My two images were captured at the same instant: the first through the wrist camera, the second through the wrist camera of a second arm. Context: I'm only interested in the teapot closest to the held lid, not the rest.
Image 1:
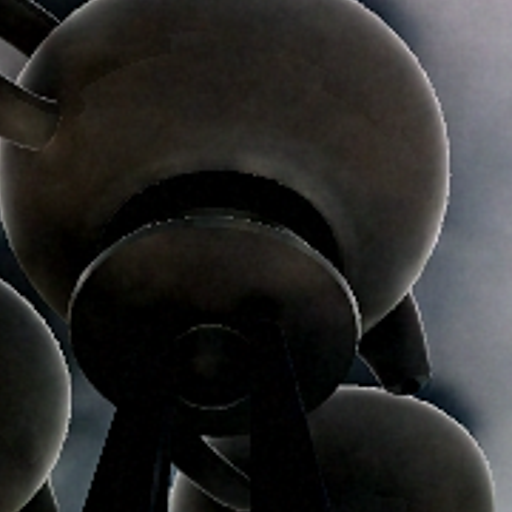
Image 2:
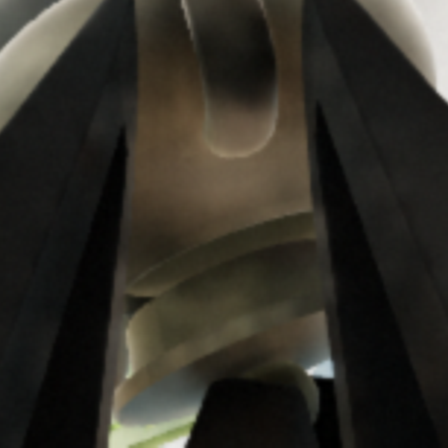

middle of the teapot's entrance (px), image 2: (246, 261)
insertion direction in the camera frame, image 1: [0.02, -0.56, 0.83]
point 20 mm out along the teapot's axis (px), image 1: (213, 362)
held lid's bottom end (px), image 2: (238, 289)
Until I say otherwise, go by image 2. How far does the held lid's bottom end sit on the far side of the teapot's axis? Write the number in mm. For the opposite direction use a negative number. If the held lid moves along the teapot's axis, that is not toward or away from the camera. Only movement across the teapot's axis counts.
+1.4
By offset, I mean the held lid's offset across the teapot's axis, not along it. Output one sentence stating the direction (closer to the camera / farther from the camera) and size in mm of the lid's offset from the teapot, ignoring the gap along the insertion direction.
The lid is 1.4 mm farther from the camera.
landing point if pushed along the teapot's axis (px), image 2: (233, 268)
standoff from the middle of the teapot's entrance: 3.0 mm
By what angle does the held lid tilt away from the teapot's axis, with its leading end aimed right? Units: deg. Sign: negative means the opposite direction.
-1
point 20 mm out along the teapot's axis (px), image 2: (288, 409)
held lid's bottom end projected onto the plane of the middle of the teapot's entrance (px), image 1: (216, 285)
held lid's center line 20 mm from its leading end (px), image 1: (210, 387)
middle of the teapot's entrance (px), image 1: (216, 272)
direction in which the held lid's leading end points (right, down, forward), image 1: [0.03, -0.55, 0.84]
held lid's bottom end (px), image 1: (215, 297)
